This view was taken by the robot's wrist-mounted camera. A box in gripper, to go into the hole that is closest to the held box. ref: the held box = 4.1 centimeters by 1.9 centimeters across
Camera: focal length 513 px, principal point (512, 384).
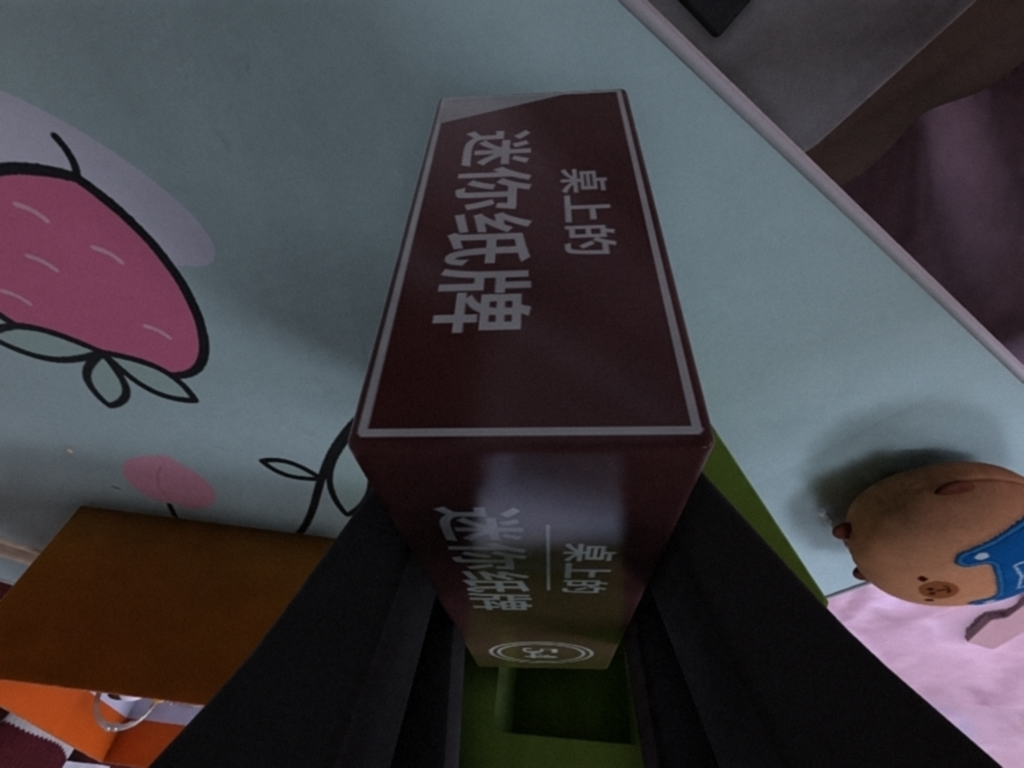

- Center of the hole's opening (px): (575, 584)
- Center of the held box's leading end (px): (541, 531)
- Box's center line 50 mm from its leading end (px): (533, 319)
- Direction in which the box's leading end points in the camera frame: [0.06, 0.62, 0.78]
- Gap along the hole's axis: 0.92 cm
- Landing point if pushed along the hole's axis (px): (542, 559)
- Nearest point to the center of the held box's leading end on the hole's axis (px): (577, 557)
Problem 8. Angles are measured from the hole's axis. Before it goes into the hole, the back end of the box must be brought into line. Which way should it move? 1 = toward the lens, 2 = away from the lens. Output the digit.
2
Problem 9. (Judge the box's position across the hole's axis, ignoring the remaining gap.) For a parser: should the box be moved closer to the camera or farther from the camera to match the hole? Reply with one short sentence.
It should be moved closer to the camera.
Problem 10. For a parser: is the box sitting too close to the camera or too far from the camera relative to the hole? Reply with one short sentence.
It is too far from the camera.
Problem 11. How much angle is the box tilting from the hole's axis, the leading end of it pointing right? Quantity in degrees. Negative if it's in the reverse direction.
-1
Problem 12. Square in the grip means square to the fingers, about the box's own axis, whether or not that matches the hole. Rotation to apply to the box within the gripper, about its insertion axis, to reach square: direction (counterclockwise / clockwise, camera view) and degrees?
counterclockwise, 3°
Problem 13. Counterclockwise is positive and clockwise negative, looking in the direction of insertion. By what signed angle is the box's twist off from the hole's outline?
+3°
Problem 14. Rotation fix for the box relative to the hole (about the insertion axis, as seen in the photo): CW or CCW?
CW
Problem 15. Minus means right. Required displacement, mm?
-5.9 mm
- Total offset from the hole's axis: 0.74 cm
